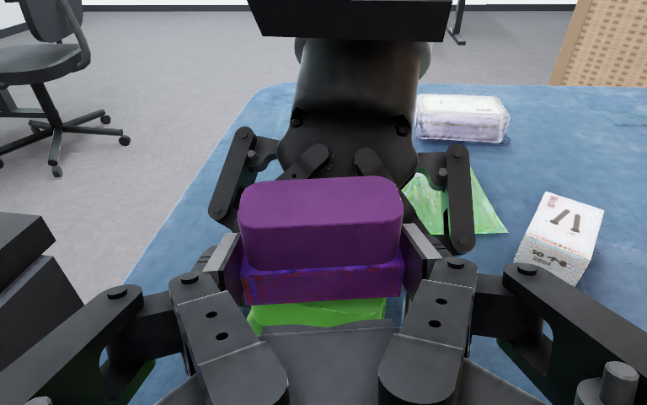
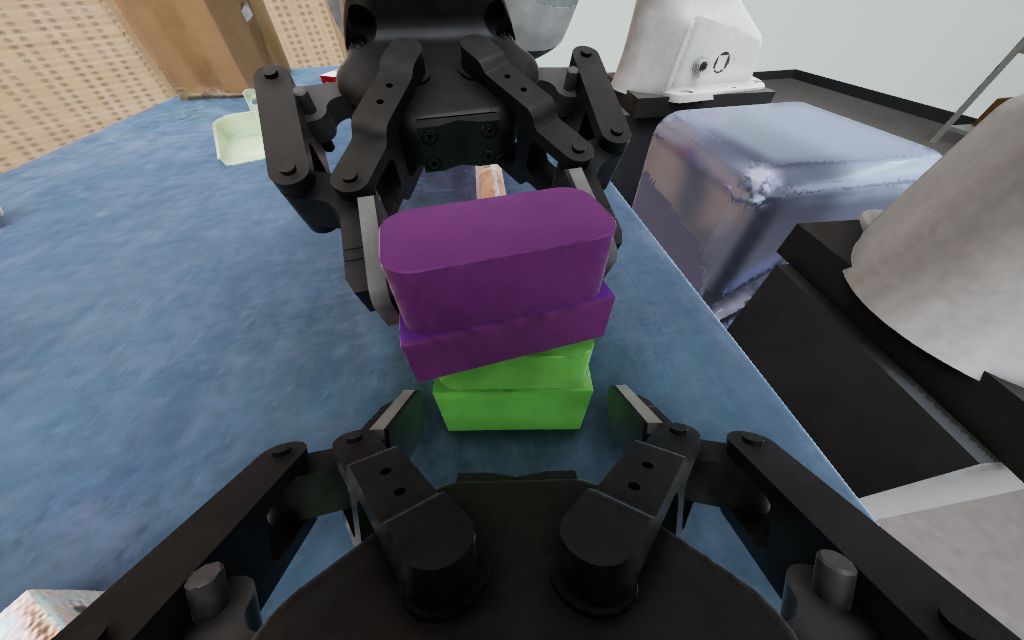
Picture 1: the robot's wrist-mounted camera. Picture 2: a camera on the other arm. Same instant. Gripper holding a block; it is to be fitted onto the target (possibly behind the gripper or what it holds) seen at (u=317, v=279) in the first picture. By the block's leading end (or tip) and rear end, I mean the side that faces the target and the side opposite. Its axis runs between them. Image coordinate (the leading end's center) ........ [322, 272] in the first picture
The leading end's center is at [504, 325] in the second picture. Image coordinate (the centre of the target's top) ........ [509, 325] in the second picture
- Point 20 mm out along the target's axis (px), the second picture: [508, 285]
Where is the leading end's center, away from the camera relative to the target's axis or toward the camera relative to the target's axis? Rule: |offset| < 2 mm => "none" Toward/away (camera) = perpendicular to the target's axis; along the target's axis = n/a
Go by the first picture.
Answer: none
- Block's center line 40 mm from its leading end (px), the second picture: [498, 225]
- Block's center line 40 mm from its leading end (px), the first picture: [319, 202]
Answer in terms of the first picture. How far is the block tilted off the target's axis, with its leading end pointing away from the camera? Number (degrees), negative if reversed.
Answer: 1.1
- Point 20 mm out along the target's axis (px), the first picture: [315, 247]
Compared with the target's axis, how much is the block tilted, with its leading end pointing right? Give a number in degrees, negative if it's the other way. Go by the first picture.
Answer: 0.6
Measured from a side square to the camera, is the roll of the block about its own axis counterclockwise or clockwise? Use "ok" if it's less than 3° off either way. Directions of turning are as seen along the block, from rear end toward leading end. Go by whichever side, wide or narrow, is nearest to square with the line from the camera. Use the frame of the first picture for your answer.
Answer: ok
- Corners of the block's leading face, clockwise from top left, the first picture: [253, 251], [387, 244], [401, 298], [246, 306]
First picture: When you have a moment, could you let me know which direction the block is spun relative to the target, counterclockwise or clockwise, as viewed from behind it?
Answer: Counterclockwise
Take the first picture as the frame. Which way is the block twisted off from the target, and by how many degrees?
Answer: Counterclockwise, 15.8°
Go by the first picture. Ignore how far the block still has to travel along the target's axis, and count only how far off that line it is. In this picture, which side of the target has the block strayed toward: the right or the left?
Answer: It has strayed toward the right.
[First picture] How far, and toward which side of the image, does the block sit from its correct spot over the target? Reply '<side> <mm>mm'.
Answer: right 2mm
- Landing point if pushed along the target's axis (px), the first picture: [322, 277]
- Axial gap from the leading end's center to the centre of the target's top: 3 mm
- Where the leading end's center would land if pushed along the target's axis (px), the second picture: [504, 330]
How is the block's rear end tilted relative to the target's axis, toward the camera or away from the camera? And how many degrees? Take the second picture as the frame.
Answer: Away, 1.2°
